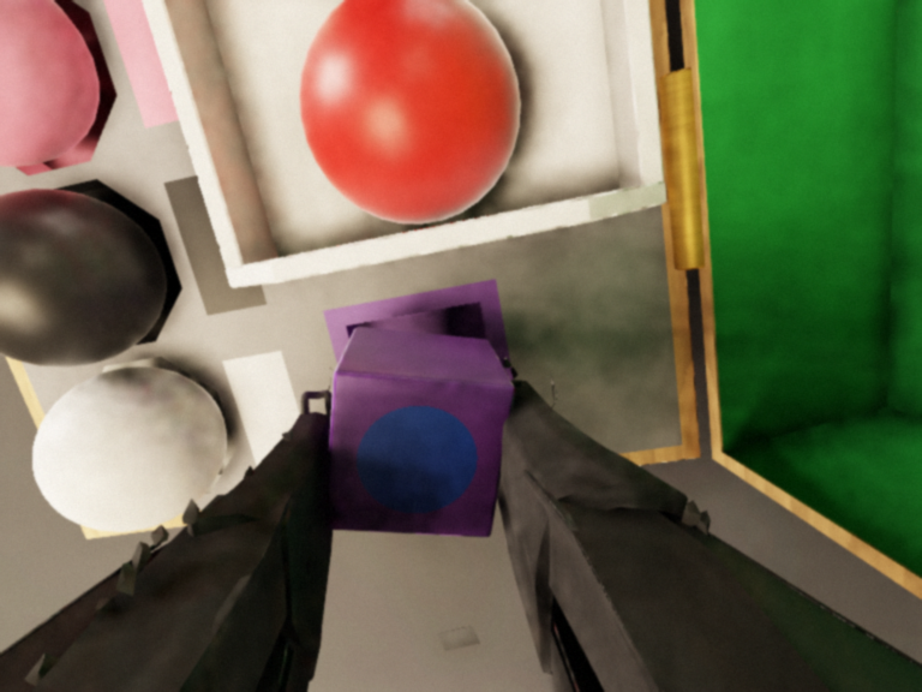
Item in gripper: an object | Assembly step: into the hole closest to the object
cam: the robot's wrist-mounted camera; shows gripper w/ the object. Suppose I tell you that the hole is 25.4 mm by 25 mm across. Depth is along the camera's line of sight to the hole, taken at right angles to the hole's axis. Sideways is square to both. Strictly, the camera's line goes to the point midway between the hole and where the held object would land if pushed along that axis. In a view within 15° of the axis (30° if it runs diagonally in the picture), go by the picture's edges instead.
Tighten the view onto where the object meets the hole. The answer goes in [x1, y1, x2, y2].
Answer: [270, 230, 530, 490]
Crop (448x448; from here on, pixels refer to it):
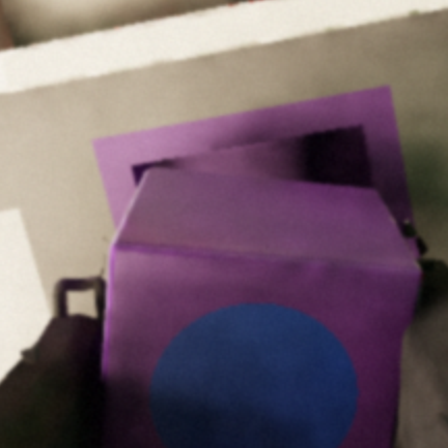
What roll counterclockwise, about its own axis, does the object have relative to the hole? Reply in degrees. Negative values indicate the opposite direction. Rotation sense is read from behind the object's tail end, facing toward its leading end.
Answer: -17
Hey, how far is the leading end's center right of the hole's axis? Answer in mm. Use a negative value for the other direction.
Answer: -0.3
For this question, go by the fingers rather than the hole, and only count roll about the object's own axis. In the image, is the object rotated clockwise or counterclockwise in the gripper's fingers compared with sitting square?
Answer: clockwise
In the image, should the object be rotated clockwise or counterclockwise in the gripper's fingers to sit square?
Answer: counterclockwise
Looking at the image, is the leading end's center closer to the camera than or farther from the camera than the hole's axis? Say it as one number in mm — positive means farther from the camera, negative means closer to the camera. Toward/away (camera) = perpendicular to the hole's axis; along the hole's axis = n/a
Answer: -0.4
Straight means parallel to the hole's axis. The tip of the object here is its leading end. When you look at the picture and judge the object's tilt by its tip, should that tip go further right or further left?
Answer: The tip should go further right.
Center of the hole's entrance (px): (268, 257)
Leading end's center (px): (253, 284)
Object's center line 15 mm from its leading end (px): (254, 354)
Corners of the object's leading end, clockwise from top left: (146, 164), (380, 188), (349, 393), (130, 378)
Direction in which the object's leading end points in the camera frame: [-0.09, -0.28, 0.96]
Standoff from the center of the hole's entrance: 9.6 mm
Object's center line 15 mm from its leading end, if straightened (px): (223, 352)
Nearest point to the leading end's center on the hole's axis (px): (254, 289)
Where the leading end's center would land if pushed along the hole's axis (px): (267, 253)
